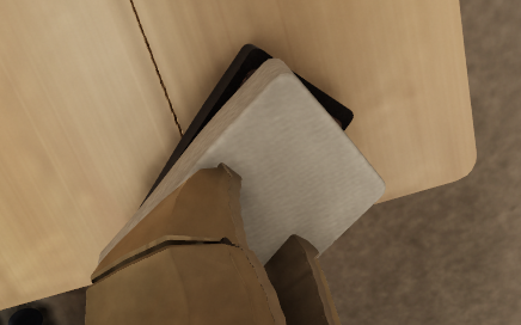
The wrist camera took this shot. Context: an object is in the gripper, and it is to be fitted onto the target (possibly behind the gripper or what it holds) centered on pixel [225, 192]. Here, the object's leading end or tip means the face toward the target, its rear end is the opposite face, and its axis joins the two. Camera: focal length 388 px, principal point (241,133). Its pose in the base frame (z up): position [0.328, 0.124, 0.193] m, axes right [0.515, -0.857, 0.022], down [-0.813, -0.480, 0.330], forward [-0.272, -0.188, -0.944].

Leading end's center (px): (241,203)
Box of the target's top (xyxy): [126, 50, 338, 302]
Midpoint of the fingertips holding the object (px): (245,211)
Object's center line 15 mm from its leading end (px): (247,226)
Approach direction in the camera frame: [-0.02, -0.33, 0.94]
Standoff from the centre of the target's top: 13.0 mm
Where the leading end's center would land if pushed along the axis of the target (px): (240,189)

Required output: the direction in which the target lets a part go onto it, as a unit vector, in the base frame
[0.00, 0.00, -1.00]

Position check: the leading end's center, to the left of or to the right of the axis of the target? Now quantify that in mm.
7.1 mm right

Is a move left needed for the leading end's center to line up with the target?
Yes

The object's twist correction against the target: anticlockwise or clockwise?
The twist correction is anticlockwise.

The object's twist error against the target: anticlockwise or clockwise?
The twist error is clockwise.

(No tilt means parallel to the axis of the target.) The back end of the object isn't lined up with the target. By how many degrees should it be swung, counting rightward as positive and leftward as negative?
-8.2°

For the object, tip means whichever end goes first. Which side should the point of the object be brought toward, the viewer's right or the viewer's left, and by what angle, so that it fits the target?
The viewer's right, 8.2°

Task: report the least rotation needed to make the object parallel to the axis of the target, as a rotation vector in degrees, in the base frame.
[-11, 2, 0]

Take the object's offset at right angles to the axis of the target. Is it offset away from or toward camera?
Toward

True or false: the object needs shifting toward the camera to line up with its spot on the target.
False

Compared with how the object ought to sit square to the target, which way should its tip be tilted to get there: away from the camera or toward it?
Away from the camera

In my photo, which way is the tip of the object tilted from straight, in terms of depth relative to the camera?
Toward the camera
